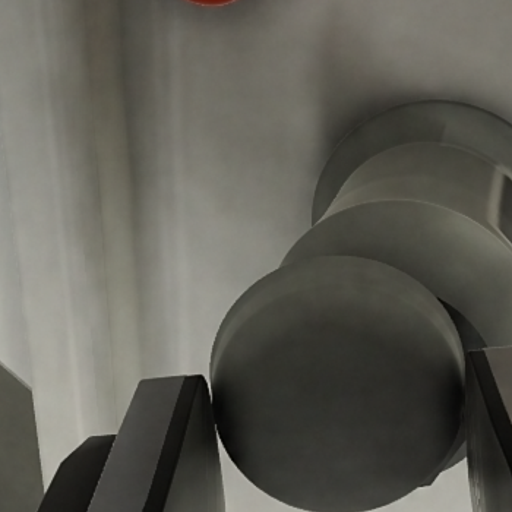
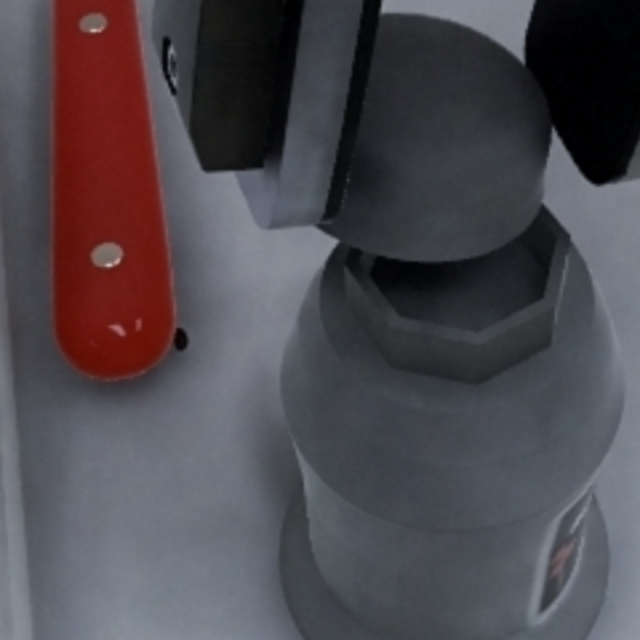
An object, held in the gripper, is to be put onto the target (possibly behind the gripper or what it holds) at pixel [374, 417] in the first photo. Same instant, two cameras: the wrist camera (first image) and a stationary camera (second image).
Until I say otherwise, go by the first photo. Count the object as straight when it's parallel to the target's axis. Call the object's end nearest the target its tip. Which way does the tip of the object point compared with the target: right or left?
Left

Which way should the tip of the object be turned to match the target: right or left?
Right

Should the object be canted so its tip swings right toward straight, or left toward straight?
Right

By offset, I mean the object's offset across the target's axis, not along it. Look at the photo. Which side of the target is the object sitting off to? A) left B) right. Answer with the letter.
A

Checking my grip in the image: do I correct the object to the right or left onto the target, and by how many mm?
Right, 5.8 mm

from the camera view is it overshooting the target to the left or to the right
to the left

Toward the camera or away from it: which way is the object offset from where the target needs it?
Toward

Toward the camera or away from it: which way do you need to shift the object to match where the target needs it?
Away

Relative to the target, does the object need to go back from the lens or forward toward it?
Back from the lens, 7.2 mm.

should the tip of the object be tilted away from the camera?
no

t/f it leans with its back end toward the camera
true

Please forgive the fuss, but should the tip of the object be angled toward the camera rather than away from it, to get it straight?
Yes
